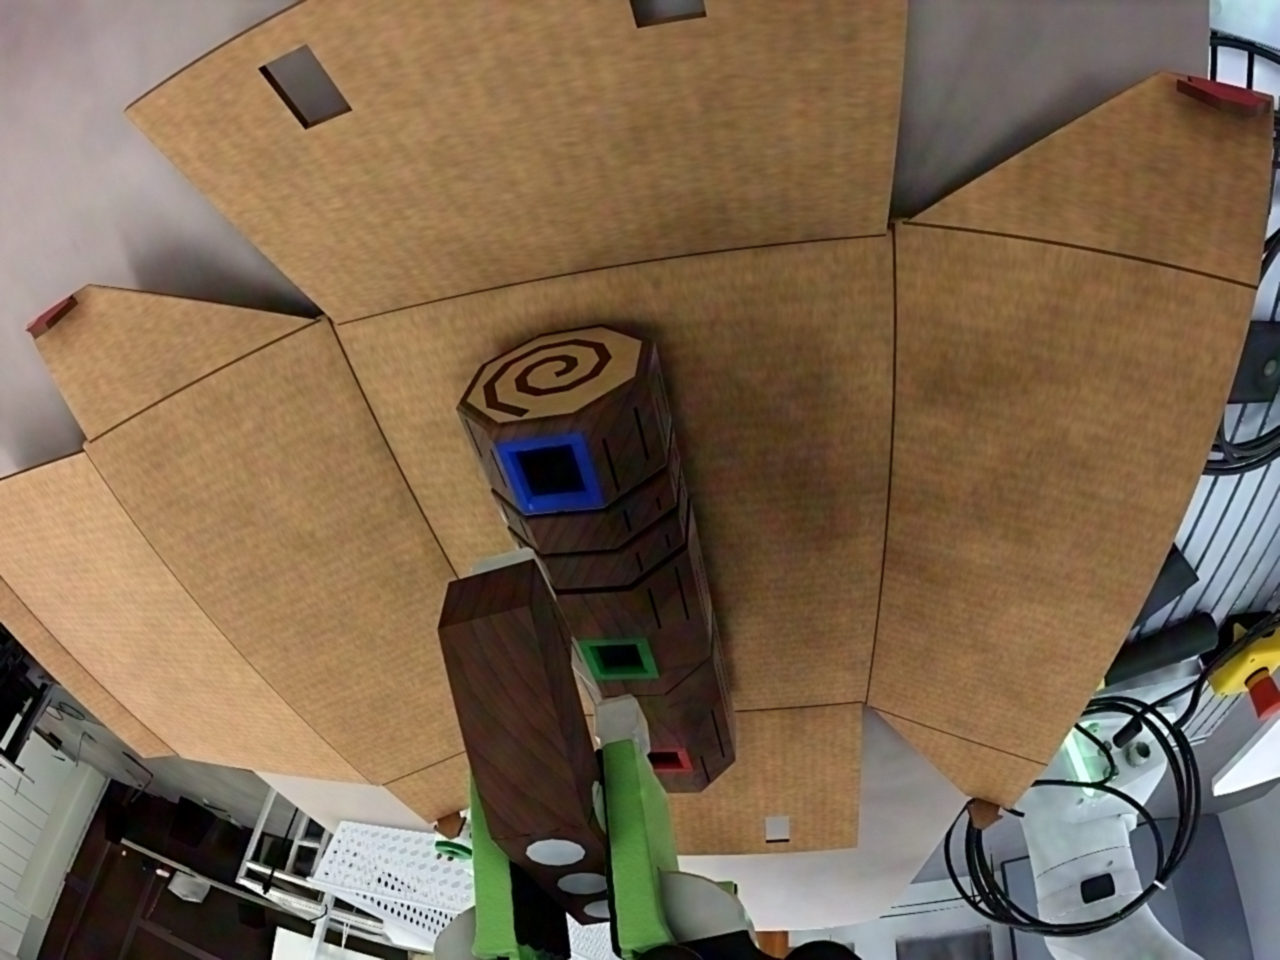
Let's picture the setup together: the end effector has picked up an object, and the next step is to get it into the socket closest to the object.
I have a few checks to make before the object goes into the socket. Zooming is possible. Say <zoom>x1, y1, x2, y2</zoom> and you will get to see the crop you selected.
<zoom>490, 600, 680, 790</zoom>
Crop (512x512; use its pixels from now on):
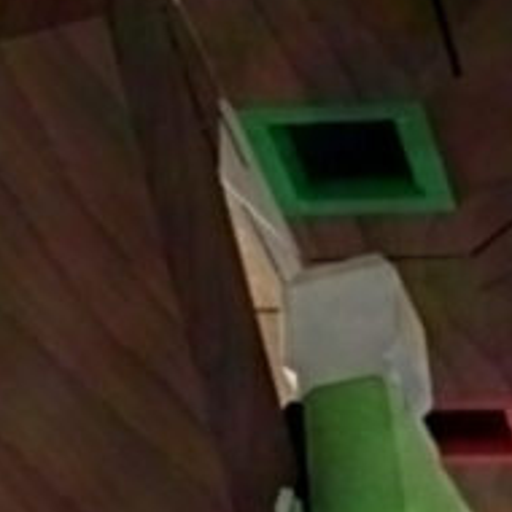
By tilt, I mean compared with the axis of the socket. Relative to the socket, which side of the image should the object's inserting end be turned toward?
Right
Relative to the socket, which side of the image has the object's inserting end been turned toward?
Left
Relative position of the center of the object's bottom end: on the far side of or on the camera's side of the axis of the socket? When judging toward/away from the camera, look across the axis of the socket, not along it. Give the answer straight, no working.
Camera's side
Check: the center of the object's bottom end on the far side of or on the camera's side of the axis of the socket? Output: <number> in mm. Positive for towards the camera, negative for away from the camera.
3.9
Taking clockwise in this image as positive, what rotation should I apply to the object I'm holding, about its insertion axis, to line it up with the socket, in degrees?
+5°
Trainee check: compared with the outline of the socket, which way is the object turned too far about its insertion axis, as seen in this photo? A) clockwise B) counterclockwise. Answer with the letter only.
B
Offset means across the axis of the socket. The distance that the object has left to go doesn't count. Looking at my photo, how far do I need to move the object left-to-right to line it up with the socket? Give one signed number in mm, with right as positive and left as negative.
-2.1 mm
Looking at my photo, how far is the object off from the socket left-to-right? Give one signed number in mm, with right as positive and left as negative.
+2.1 mm
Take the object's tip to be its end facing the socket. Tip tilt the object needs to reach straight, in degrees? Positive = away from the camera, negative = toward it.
-11°
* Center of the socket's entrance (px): [347, 161]
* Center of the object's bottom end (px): [350, 285]
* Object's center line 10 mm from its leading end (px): [356, 360]
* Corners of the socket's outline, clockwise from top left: [271, 126], [396, 122], [421, 193], [302, 197]
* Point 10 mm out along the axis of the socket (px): [337, 235]
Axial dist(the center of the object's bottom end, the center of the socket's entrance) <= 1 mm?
No
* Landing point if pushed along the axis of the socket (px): [369, 144]
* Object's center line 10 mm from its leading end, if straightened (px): [339, 369]
